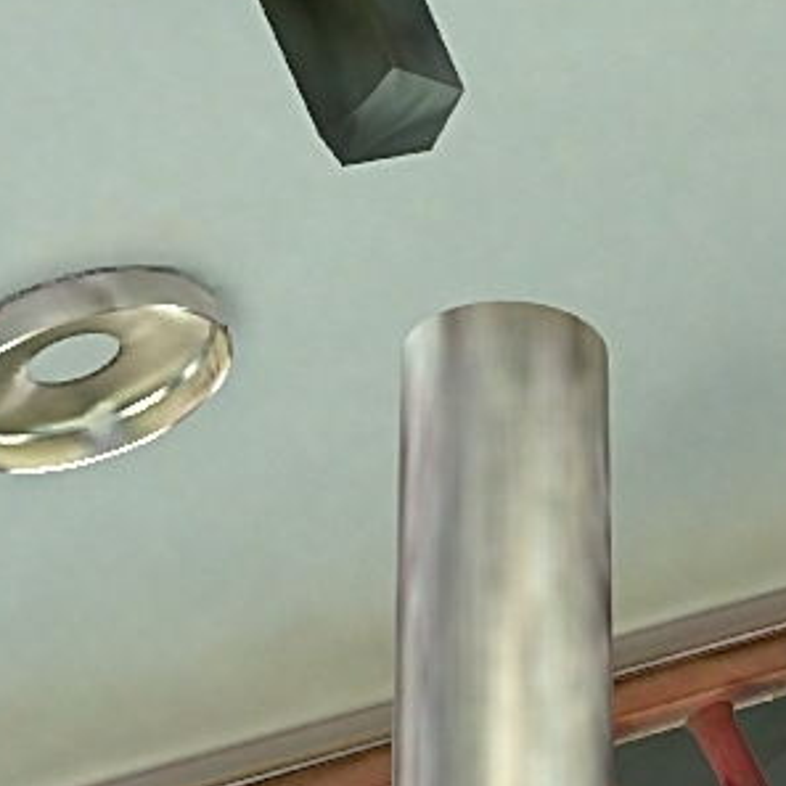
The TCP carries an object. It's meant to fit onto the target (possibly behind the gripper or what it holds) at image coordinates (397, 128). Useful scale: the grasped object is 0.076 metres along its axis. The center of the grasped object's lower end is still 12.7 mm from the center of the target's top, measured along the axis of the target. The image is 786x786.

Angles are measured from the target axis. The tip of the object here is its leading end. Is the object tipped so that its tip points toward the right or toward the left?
Its tip points toward the right.
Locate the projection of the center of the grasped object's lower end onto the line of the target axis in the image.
(475, 321)
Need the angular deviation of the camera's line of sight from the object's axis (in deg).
58.2°
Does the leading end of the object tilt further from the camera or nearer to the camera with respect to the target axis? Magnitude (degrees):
further, 10.7°
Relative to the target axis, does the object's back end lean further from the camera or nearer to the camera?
nearer
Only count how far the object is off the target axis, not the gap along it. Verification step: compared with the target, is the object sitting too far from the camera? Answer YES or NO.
YES
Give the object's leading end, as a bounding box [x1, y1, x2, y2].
[400, 300, 607, 414]
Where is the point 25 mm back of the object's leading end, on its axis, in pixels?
(503, 752)
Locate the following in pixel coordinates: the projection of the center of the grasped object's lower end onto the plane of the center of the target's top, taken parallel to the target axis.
(429, 175)
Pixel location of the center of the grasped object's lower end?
(504, 360)
